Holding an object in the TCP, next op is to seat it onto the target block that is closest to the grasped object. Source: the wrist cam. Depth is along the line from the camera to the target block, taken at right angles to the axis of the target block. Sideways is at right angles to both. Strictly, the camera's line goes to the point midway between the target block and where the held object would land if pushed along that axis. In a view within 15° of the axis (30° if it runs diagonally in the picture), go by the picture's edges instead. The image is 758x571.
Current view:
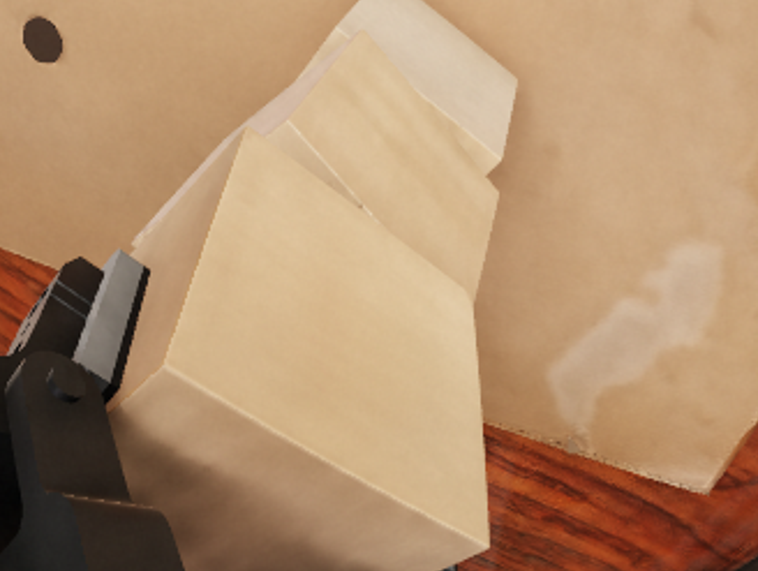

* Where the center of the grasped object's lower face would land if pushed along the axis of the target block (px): (294, 265)
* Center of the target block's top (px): (288, 284)
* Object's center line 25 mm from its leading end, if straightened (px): (231, 372)
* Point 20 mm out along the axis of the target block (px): (256, 340)
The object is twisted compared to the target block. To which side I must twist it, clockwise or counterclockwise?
Clockwise
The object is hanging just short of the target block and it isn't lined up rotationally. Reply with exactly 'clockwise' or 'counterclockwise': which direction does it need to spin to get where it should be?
clockwise
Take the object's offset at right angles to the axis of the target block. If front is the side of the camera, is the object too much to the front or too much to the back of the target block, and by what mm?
Too much to the front, 6 mm.
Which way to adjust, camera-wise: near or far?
Far.
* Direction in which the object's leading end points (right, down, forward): [0.11, -0.57, 0.81]
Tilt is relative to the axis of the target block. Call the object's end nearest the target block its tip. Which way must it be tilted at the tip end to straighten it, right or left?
right
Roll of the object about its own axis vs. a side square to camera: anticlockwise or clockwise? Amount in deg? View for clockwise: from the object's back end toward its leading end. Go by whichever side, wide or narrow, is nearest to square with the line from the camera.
29 degrees clockwise
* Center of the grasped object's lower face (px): (277, 294)
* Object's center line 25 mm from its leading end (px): (259, 380)
